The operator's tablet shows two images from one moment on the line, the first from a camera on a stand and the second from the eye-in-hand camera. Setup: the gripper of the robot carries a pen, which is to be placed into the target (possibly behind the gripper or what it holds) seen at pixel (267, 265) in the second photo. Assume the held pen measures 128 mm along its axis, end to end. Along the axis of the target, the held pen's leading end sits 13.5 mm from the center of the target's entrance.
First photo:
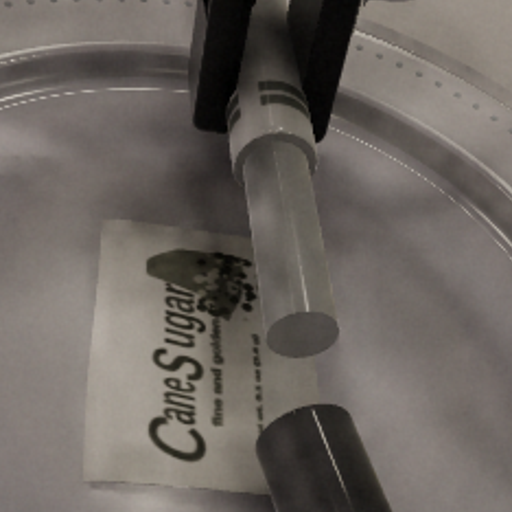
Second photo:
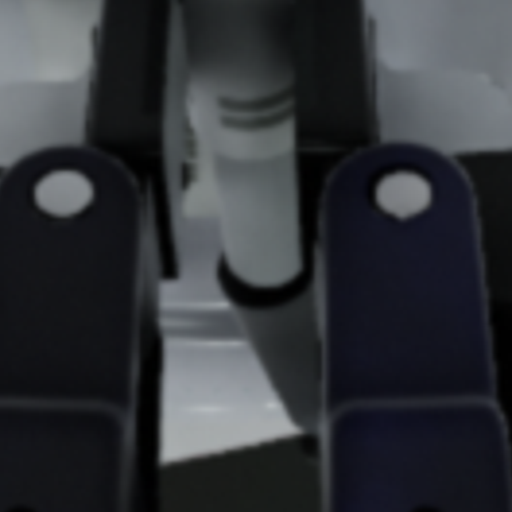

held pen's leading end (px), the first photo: (302, 335)
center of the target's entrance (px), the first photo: (303, 436)
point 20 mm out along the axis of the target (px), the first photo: (263, 333)
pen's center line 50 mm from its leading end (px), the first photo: (267, 112)
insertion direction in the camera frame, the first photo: [0.28, 0.77, -0.57]
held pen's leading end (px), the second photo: (267, 250)
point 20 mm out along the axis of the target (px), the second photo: (233, 190)
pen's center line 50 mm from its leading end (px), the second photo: (247, 37)
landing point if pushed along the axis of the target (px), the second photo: (288, 298)
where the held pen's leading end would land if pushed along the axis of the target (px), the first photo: (333, 407)
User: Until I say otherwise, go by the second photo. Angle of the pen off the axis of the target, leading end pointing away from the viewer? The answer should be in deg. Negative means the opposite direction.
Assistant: 8
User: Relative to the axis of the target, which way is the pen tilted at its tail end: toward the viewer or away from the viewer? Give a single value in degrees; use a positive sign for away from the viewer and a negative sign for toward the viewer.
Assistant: -8
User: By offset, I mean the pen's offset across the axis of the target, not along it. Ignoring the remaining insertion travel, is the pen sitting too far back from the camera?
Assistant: No.
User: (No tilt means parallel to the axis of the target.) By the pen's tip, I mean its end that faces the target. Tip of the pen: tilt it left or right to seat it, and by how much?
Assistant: Right by 8°
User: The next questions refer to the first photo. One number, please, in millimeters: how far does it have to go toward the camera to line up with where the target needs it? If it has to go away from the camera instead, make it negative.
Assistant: -3.9 mm
